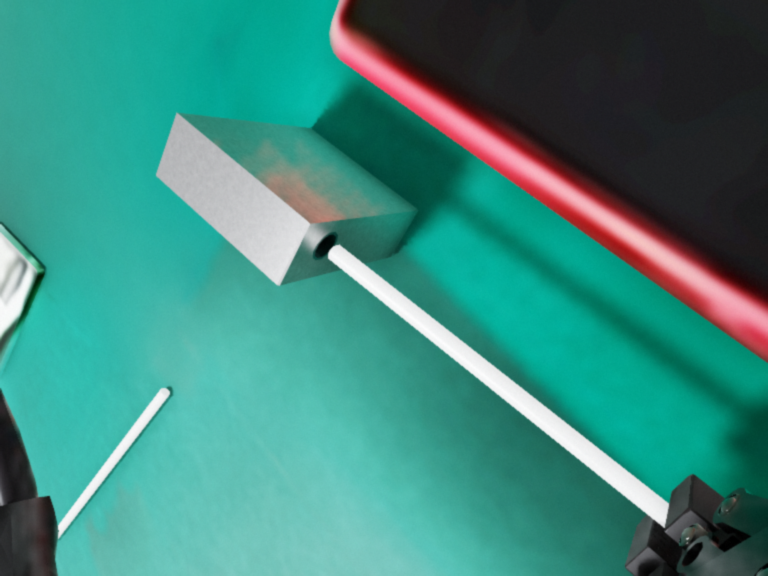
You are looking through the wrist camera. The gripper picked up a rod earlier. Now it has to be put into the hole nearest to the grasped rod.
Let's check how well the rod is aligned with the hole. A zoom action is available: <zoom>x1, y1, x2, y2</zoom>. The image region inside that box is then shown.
<zoom>280, 200, 390, 310</zoom>
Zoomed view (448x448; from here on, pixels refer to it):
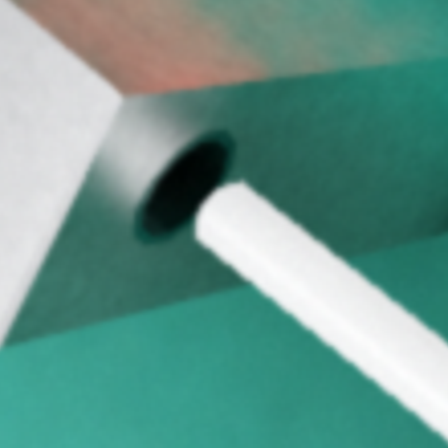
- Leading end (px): (214, 206)
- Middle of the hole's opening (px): (185, 188)
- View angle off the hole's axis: 65°
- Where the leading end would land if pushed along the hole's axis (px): (200, 195)
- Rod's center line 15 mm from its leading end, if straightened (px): (382, 347)
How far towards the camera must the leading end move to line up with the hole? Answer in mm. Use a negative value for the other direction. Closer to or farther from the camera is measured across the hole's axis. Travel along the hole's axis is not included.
2.5
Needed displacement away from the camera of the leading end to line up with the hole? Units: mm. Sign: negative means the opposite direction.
-2.5
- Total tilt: 2°
